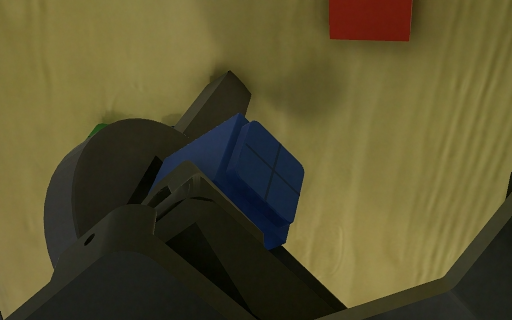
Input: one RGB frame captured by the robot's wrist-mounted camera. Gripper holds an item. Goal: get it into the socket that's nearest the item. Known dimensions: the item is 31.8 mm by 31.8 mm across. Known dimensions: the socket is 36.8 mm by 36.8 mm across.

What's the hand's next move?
Turn the item 4° clockwise, as seen from its tail end. Then push it straight in.
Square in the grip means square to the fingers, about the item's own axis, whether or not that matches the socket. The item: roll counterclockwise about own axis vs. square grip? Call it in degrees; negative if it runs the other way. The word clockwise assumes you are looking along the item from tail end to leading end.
1
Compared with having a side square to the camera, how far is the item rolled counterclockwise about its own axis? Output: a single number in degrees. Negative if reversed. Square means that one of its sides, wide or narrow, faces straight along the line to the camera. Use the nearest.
31
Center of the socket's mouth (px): (172, 221)
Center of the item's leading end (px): (183, 217)
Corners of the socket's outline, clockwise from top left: (155, 154), (221, 219), (191, 293), (114, 224)
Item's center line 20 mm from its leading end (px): (222, 197)
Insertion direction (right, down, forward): [-0.74, 0.39, 0.55]
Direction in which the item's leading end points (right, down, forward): [-0.72, 0.39, 0.58]
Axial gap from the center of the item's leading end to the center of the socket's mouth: 5.6 mm
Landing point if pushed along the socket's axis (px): (172, 222)
